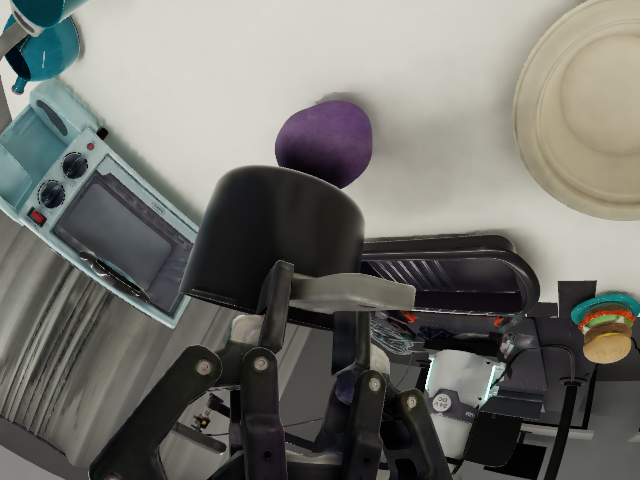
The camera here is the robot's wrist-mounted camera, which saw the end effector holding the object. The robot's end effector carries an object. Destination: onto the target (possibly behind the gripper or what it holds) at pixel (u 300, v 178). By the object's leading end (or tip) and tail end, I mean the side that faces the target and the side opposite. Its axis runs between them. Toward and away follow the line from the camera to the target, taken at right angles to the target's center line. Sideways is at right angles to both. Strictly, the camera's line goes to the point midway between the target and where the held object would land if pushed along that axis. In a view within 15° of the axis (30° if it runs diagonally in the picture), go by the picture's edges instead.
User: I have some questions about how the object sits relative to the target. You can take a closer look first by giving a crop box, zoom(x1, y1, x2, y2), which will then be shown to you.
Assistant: zoom(210, 80, 440, 310)
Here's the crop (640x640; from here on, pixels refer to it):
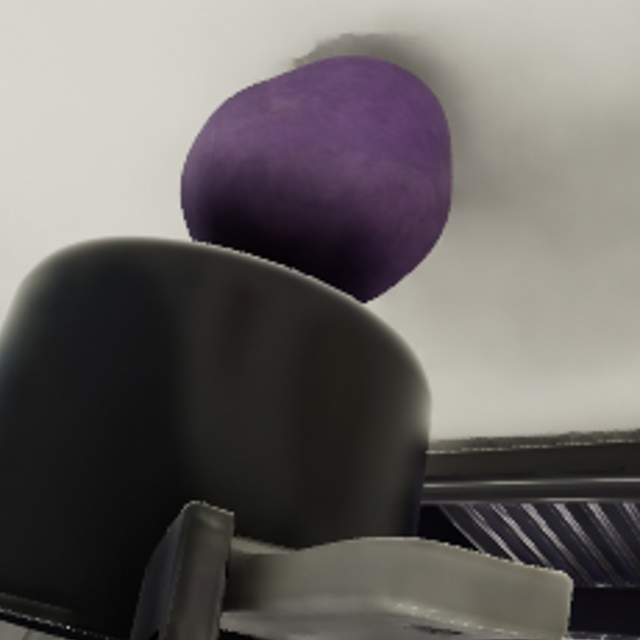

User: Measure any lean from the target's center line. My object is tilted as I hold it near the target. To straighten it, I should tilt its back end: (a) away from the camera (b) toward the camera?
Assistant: b

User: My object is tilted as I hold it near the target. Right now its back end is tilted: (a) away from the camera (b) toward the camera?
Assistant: a

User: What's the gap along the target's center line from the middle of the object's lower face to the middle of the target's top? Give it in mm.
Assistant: 14.1 mm

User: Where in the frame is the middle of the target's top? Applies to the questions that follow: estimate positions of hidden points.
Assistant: (252, 272)

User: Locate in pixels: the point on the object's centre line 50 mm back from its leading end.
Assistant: (174, 515)

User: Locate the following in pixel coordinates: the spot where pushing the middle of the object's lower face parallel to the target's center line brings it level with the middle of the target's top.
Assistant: (253, 283)

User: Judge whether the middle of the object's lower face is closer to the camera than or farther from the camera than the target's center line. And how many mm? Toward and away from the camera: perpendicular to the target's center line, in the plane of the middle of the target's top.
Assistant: Farther, 4.1 mm

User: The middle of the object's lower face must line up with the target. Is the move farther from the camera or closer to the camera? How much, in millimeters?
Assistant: Closer, 4.1 mm

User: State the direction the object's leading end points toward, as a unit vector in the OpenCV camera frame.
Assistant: [0.24, -0.94, 0.23]

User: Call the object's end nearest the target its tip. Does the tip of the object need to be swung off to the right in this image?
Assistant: Yes.

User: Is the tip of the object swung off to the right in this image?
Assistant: No.
